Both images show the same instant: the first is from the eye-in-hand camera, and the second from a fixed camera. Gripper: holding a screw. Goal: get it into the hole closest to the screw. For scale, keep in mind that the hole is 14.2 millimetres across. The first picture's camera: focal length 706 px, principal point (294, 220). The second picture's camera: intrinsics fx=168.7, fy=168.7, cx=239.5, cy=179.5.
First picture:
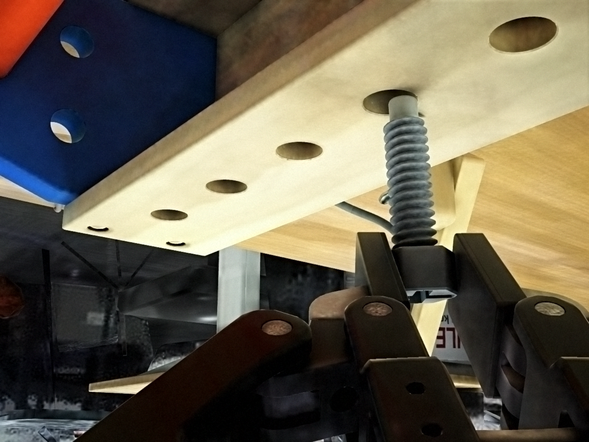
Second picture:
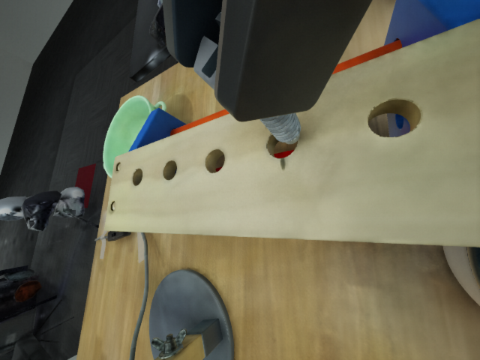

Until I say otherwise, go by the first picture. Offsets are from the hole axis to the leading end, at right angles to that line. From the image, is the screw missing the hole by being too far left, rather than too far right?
No
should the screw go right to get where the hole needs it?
no
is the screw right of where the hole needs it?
yes
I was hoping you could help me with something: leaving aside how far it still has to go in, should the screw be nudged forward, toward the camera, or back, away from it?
back
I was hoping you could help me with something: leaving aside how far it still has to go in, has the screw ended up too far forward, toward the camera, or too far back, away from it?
forward
